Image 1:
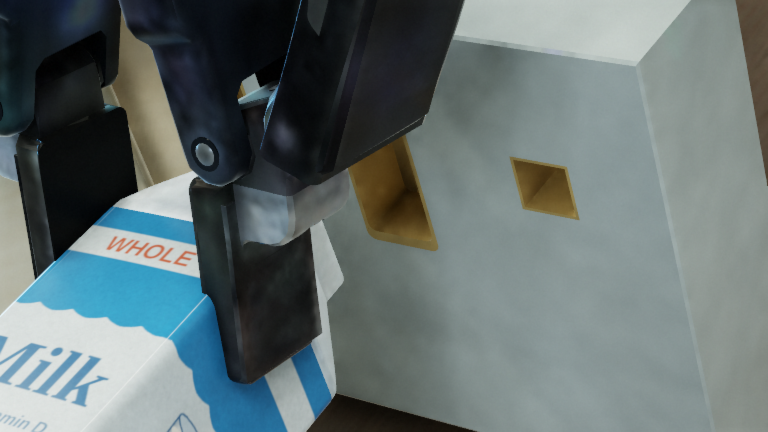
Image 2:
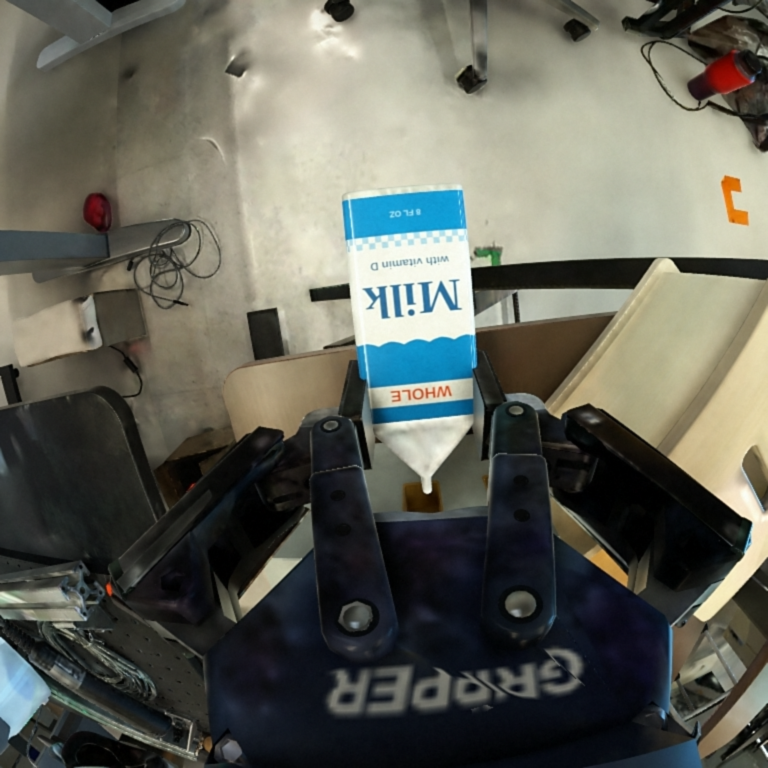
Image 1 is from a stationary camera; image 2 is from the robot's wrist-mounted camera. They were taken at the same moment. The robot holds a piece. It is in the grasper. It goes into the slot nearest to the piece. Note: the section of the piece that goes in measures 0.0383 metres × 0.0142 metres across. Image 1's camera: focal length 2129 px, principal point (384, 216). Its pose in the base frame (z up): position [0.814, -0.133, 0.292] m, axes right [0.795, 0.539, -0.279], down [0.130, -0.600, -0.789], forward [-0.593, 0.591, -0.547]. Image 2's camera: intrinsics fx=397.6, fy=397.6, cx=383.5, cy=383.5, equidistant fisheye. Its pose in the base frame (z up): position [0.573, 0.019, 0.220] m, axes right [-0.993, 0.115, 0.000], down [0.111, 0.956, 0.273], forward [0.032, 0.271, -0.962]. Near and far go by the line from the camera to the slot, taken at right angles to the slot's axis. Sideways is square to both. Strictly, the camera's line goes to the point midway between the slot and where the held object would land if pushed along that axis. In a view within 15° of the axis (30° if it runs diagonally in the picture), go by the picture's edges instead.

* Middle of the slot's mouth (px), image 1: (377, 156)
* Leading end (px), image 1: (313, 204)
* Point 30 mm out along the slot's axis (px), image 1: (290, 251)
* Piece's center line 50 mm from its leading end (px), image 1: (152, 378)
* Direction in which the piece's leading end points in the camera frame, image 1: [0.54, -0.61, 0.57]
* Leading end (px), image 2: (423, 471)
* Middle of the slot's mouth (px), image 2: (422, 507)
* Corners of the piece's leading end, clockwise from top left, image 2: (417, 453), (424, 452), (432, 494), (423, 495)
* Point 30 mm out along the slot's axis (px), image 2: (416, 445)
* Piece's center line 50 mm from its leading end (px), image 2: (413, 349)
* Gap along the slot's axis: 18.8 mm
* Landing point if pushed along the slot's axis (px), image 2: (427, 509)
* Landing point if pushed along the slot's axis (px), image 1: (367, 146)
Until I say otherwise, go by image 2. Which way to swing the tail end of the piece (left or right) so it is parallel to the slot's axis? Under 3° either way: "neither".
neither
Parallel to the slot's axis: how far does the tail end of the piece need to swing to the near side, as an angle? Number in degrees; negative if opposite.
1
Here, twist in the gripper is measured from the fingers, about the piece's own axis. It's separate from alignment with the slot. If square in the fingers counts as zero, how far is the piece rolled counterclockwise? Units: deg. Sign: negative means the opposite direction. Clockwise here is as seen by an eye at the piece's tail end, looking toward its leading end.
2
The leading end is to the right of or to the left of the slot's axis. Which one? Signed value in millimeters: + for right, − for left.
1.8
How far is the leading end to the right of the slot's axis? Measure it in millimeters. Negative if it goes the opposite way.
1.8
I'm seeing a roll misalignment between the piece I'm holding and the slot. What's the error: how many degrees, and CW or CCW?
2° CCW
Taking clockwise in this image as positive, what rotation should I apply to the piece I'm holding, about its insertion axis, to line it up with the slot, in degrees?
+2°
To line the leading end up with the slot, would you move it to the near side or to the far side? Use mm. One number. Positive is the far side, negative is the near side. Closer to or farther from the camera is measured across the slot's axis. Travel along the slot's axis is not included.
2.1
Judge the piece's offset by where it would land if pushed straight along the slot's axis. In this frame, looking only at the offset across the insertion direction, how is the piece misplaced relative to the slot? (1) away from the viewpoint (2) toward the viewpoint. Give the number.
2
